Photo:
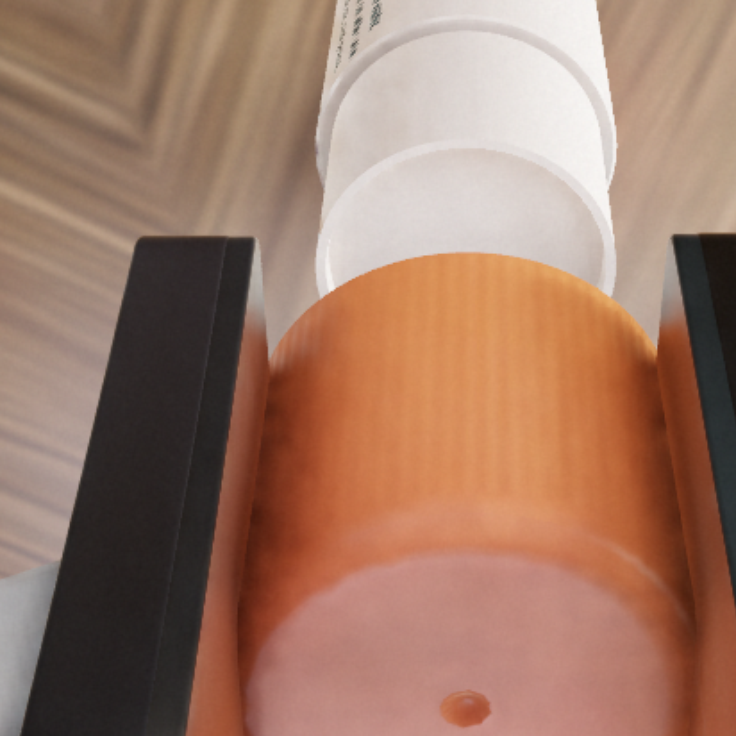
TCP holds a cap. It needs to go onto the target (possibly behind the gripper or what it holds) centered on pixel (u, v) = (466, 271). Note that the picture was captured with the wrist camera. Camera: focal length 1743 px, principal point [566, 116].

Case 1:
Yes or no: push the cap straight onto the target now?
No. Move the cap 3.8 mm away from the camera. Then slide it straight on.
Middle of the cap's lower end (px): [465, 423]
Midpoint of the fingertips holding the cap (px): [463, 359]
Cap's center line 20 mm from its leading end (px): [466, 649]
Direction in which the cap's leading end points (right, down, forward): [-0.05, -0.49, 0.87]
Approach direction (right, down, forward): [-0.05, -0.48, 0.88]
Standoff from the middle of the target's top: 24.0 mm
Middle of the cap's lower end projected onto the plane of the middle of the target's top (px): [466, 231]
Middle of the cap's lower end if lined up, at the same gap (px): [465, 468]
